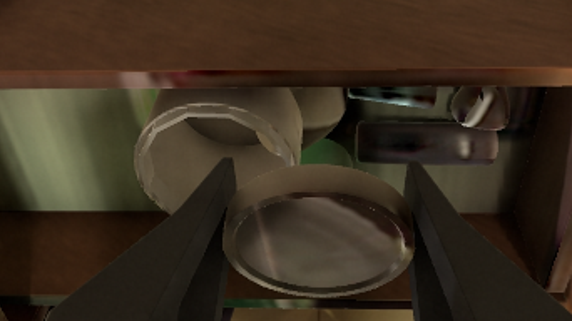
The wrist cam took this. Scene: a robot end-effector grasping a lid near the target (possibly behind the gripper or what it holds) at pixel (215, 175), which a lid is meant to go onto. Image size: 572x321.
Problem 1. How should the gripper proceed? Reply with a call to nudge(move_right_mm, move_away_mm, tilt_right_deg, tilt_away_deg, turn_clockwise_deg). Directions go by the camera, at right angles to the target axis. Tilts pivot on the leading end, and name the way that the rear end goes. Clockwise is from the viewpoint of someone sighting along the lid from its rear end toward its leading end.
nudge(-31.7, -1.3, -1, -10, 0)
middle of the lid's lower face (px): (318, 224)
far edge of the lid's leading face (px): (306, 271)
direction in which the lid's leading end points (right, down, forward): [0.04, -0.73, 0.68]
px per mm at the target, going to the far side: 2.5
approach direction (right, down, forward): [0.04, -0.60, 0.80]
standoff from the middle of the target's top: 13.6 mm
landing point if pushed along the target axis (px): (319, 192)
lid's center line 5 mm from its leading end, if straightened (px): (318, 236)
